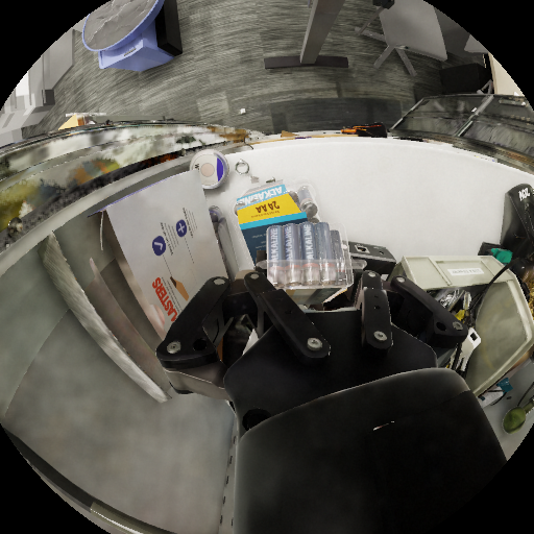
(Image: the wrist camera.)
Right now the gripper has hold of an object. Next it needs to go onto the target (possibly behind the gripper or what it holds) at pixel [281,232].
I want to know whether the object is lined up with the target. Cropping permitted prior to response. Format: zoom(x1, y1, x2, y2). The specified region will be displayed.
zoom(160, 100, 400, 340)
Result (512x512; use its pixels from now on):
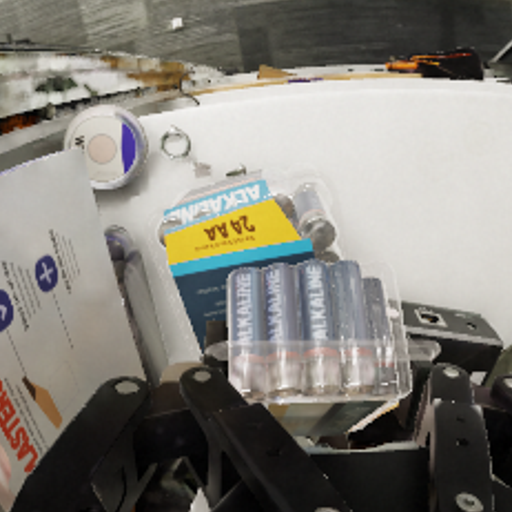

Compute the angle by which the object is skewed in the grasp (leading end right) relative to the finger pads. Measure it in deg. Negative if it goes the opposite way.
0

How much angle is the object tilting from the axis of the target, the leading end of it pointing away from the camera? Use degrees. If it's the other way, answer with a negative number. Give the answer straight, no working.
-36

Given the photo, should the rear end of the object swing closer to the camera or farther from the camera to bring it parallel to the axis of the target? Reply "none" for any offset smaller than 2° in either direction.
closer

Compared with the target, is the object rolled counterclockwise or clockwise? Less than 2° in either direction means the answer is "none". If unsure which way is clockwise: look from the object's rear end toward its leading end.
clockwise

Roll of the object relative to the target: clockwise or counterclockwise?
clockwise
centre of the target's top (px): [259, 281]
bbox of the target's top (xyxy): [151, 181, 354, 365]
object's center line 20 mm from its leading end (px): [305, 354]
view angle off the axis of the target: 26°
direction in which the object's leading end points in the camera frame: [-0.01, -0.94, 0.33]
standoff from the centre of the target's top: 23.9 mm
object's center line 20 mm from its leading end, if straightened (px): [306, 332]
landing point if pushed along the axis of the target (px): [297, 276]
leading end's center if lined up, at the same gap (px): [259, 309]
